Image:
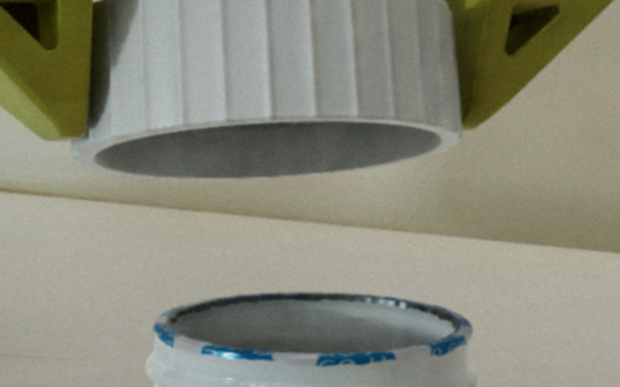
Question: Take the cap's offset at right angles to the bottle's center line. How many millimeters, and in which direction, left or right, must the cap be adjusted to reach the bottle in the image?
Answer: 5.3 mm, right
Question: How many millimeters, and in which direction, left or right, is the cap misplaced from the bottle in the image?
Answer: 5.3 mm, left
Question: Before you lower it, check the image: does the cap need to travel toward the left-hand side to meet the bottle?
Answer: No
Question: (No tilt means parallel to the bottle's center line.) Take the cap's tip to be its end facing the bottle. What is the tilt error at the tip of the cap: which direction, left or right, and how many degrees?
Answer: Right, 5°
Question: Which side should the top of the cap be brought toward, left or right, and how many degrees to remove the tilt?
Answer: Right, 5°
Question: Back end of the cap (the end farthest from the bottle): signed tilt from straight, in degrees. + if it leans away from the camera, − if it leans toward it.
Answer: 15°
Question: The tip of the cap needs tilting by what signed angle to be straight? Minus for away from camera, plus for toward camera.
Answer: -15°
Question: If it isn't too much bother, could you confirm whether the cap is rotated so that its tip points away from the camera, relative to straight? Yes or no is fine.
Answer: No
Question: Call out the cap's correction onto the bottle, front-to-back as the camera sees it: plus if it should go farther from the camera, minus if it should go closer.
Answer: +2.1 mm
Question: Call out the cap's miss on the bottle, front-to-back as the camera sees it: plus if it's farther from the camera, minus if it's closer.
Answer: -2.1 mm
